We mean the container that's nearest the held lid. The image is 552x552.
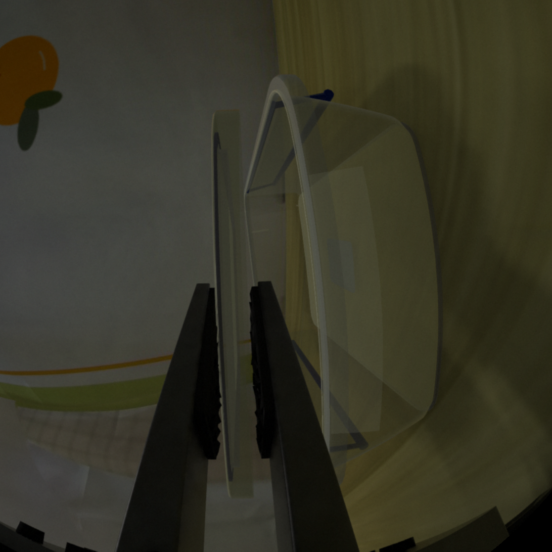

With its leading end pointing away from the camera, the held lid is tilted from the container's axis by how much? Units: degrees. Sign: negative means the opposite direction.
-1
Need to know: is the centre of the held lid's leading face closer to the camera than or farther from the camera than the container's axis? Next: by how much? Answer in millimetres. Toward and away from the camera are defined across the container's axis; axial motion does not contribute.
Can't tell exactly from this view: somewhere between 17.0 mm closer and 4.0 mm farther. I'd look again from closer, or from another side.
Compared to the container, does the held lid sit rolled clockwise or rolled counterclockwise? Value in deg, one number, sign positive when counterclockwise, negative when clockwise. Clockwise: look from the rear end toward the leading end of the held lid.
+5
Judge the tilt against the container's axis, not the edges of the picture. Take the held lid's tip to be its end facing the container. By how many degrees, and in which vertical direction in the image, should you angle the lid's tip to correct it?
5° up
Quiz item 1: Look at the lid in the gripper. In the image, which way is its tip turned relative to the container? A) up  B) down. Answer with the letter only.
B
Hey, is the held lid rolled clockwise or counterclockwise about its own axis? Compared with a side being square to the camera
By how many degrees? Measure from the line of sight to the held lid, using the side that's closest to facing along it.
Clockwise, 5 degrees
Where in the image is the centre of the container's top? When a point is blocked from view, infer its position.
x=265, y=275
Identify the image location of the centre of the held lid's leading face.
x=244, y=303
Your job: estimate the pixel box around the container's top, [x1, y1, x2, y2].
[242, 35, 326, 515]
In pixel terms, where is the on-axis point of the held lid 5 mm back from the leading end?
x=235, y=303
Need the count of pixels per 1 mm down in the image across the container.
1.6
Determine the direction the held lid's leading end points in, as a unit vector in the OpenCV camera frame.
[1.00, -0.04, 0.00]
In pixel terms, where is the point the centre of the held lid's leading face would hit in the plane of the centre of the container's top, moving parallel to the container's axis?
x=268, y=300
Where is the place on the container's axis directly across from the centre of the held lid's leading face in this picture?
x=241, y=278
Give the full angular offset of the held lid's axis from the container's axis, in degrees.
5 degrees
